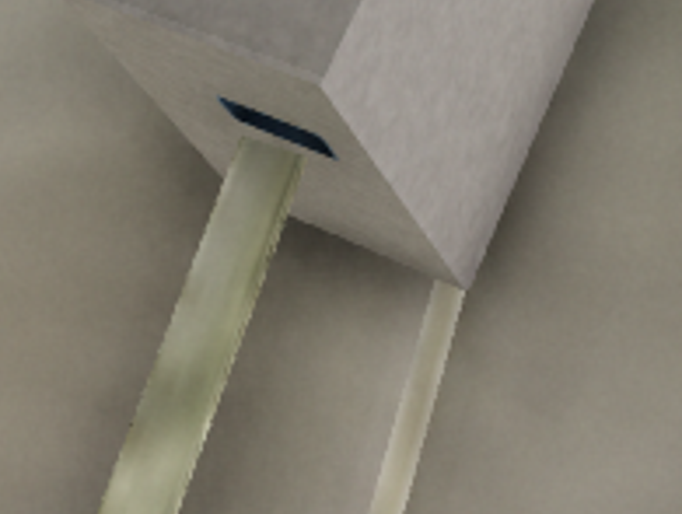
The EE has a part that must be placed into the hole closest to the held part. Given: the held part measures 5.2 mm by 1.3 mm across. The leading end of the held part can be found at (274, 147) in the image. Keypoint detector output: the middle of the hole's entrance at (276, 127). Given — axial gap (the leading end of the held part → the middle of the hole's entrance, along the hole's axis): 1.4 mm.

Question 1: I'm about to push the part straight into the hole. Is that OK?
No. Tilt the part's tail end 5 degrees left, pivoting on its leading end. Turn it 4 degrees counterclockwise, as seen from its tail end. Then push it straight in.
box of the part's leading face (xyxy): [240, 134, 308, 160]
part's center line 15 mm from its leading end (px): (203, 337)
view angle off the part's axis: 79 degrees
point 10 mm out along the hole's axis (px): (218, 246)
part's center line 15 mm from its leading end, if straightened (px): (186, 328)
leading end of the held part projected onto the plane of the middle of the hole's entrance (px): (282, 130)
